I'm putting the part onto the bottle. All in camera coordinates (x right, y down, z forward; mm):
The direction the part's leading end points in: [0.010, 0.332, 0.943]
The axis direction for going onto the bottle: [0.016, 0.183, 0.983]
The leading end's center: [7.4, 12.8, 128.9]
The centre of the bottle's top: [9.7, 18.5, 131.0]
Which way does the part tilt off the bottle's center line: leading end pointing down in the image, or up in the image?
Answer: down

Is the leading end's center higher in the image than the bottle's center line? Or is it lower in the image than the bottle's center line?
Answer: higher

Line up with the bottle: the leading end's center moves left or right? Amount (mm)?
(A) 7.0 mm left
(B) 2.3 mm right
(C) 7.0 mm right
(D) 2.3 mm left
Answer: B
